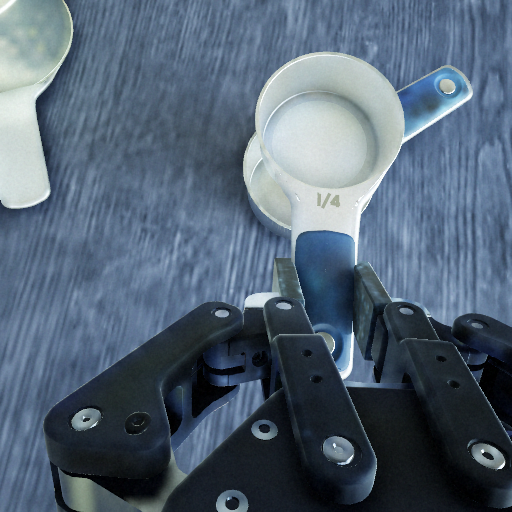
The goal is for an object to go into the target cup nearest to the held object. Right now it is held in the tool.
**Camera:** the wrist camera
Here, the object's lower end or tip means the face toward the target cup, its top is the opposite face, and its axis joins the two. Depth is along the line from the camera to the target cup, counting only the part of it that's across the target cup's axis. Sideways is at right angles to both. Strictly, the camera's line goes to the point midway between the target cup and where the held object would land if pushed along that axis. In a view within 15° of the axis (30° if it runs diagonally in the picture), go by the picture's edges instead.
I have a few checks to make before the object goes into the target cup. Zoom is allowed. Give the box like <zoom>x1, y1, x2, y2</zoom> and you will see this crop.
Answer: <zoom>170, 20, 400, 250</zoom>
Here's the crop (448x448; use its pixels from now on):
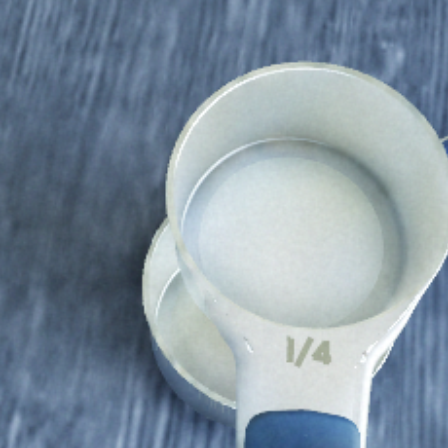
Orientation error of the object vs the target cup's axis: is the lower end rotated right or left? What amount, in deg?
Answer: Right, 1.3°
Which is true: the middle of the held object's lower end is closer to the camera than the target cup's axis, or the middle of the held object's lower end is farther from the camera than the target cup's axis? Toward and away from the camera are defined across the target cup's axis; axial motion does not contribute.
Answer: Farther
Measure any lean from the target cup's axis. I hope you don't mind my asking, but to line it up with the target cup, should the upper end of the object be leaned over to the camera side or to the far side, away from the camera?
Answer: Far side
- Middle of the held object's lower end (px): (290, 244)
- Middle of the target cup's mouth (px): (273, 290)
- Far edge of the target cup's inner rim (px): (322, 191)
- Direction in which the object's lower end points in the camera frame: [-0.03, 0.16, 0.99]
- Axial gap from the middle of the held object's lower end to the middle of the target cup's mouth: 14.5 mm
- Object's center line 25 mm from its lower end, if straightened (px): (319, 186)
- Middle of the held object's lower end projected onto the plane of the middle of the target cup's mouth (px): (277, 272)
